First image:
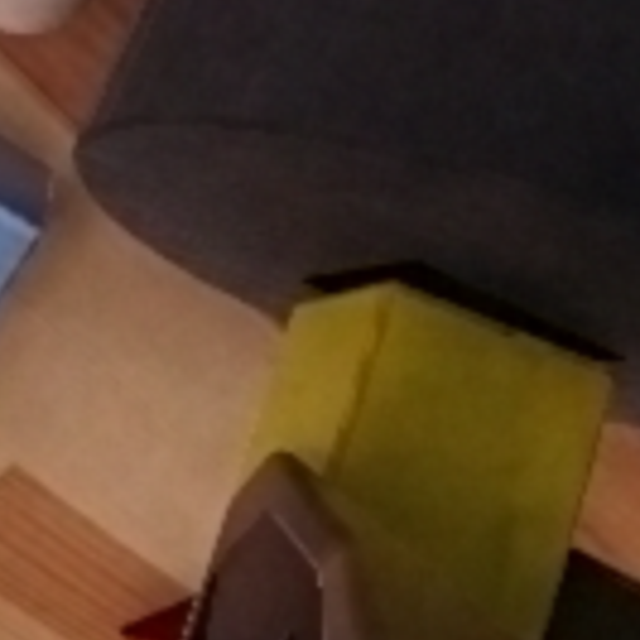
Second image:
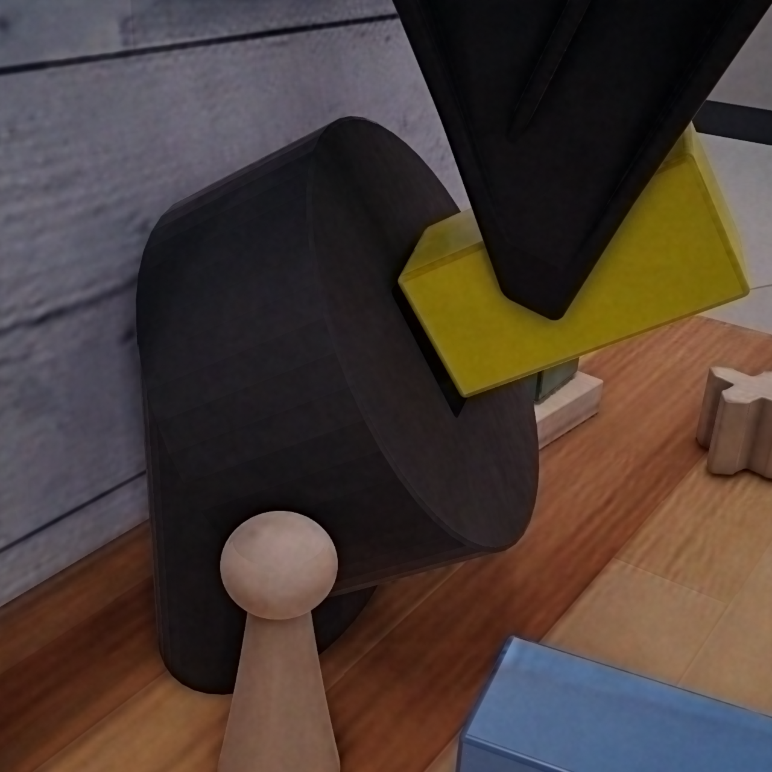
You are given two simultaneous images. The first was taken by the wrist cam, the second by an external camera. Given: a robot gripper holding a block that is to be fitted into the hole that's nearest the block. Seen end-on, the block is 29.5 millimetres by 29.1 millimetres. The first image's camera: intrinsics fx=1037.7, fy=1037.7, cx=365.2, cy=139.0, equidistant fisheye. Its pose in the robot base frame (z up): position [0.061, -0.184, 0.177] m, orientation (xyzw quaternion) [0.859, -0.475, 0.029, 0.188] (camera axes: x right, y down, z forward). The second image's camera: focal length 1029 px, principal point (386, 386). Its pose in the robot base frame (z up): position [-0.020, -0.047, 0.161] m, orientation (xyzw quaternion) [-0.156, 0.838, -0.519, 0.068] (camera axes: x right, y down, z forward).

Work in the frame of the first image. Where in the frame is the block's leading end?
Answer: (448, 333)

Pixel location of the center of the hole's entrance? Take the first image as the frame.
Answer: (456, 319)

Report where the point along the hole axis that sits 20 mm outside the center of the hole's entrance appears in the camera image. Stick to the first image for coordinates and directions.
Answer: (404, 477)

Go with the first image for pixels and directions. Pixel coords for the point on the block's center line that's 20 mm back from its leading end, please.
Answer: (397, 500)

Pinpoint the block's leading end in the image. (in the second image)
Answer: (441, 311)

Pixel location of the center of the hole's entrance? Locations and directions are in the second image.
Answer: (441, 328)

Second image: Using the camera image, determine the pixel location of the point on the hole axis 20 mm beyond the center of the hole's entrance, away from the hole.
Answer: (524, 296)

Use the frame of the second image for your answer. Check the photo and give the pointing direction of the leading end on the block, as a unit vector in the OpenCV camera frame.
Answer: [-0.85, 0.32, 0.42]

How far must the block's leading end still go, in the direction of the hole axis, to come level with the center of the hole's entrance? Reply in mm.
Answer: 3.0 mm

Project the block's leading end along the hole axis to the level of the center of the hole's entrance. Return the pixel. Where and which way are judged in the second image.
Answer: (429, 316)

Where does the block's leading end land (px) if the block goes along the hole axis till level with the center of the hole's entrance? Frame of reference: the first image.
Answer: (456, 309)

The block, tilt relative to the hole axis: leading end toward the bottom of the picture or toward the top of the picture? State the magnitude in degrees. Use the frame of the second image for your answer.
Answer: down, 1°

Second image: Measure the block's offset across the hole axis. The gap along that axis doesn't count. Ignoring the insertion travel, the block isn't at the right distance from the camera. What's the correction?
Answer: Move it farther from the camera.

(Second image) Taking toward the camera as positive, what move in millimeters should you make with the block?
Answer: -3.9 mm

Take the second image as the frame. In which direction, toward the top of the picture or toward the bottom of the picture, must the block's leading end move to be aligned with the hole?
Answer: down

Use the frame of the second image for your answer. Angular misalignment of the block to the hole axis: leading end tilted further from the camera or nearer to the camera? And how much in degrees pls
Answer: nearer, 1°

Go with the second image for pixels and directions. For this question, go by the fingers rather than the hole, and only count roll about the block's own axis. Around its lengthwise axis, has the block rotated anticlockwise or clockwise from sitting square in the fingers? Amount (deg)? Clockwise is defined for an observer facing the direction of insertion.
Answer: anticlockwise, 1°

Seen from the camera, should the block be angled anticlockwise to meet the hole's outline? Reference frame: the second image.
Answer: No

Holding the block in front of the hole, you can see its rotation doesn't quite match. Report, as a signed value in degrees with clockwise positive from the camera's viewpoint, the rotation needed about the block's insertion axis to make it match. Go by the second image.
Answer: +5 degrees

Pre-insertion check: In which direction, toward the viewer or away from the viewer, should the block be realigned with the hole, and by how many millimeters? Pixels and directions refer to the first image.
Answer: Away from the viewer, 5.1 mm
